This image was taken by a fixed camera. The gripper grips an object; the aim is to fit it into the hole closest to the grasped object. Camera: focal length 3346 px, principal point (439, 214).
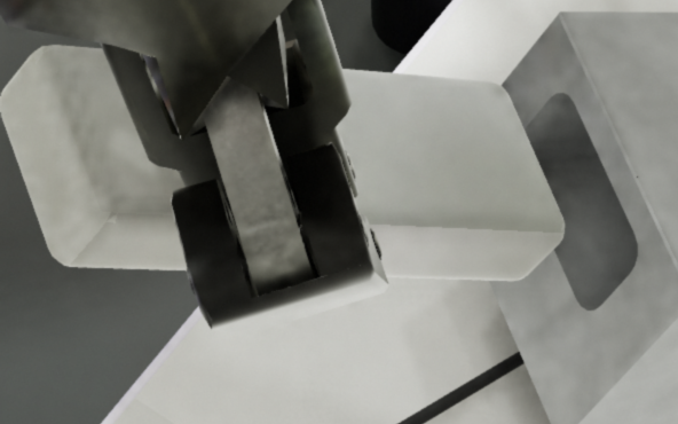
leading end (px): (517, 181)
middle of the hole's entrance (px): (575, 201)
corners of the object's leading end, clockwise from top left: (508, 82), (575, 233), (526, 281), (461, 131)
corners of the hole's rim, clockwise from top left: (563, 81), (645, 256), (586, 321), (508, 148)
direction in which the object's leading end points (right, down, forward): [0.76, 0.04, 0.65]

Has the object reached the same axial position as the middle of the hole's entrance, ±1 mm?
no
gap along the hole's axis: 16.7 mm
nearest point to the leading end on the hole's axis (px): (510, 203)
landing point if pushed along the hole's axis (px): (582, 179)

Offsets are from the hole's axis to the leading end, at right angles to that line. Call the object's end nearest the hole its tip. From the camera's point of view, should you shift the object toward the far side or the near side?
The far side

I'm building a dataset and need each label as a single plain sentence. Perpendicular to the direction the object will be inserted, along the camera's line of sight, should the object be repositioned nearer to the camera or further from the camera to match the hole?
It should be repositioned further from the camera.

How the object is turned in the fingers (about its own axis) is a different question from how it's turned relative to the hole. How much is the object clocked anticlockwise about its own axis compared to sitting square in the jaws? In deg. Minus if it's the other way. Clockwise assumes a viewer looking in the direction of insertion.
7

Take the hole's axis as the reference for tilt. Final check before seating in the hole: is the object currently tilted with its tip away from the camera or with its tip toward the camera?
It is tilted with its tip 5° away from the camera.

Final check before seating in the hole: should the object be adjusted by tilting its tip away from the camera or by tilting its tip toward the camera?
It should be adjusted by tilting its tip 5° toward the camera.

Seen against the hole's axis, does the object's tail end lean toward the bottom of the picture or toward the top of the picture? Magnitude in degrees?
4 deg up

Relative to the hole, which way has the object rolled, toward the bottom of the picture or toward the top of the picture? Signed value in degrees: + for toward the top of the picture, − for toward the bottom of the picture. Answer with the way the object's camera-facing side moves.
0
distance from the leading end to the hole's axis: 5.1 mm
